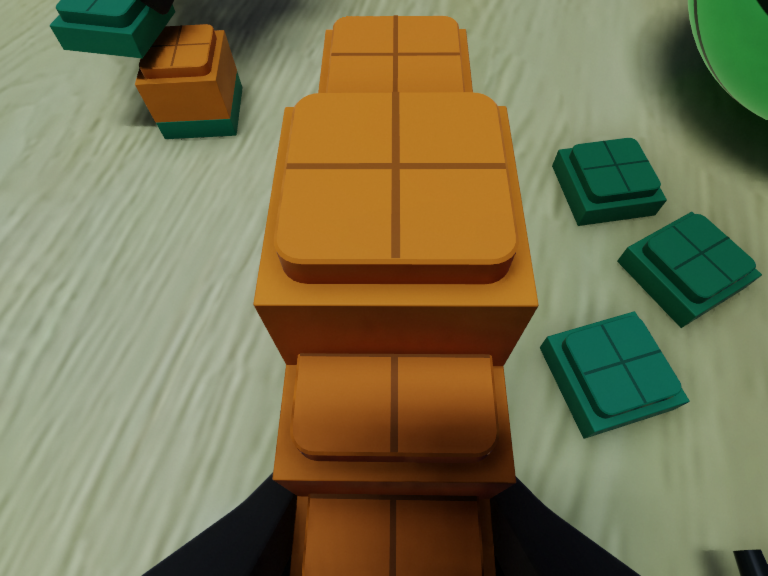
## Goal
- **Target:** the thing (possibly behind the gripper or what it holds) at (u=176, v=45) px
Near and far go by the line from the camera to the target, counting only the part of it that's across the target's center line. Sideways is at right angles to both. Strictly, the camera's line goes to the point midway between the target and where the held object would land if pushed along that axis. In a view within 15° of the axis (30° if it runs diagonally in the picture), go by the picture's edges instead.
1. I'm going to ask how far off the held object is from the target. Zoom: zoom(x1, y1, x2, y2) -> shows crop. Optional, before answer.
zoom(10, 0, 280, 270)
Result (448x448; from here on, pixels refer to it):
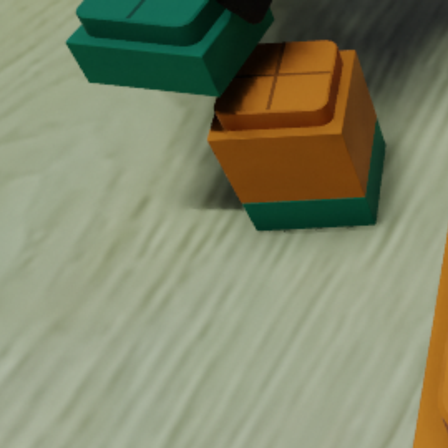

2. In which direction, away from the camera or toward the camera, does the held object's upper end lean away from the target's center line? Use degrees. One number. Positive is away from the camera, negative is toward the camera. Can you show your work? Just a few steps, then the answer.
If it were straight, the held object would be seen about 61° from end-on
It's seen about 63° from end-on
Its upper end leans 63 - 61 = 2° away from the camera, so its leading end points toward the camera
So: 2

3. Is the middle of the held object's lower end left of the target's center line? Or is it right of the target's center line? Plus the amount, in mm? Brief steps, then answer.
Leading end at (185, 50), target at (276, 74)
Gap along the axis ≈ 5.1 mm
Pushed straight on, it lands at (195, 70)
Its miss has a component of 72.0 px left
Scale that way ≈ 4.31 px/mm
Offset = 72.0 / 4.31 = 16.7 mm
So: Left, 16.7 mm

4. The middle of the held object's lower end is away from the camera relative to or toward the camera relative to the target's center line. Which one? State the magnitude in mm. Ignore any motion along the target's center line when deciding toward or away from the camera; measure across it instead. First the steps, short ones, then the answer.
Leading end at (185, 50), target at (276, 74)
Gap along the axis ≈ 5.1 mm
Pushed straight on, it lands at (195, 70)
Its miss has a component of 28.1 px away from the camera
Scale that way ≈ 2.54 px/mm
Offset = 28.1 / 2.54 = 11.1 mm
So: Away, 11.1 mm

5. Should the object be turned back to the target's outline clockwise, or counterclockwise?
counterclockwise

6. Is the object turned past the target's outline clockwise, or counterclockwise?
clockwise

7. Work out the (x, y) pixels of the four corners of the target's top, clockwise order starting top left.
(230, 43), (339, 37), (325, 108), (208, 114)

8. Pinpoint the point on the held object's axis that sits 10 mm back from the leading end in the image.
(164, 6)

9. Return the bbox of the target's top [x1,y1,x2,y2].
[208, 37, 339, 114]

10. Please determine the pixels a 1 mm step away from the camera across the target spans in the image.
2.6

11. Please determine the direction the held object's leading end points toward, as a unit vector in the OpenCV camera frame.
[0.00, 0.52, 0.85]

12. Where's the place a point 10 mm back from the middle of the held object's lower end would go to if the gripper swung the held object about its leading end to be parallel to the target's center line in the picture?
(163, 8)
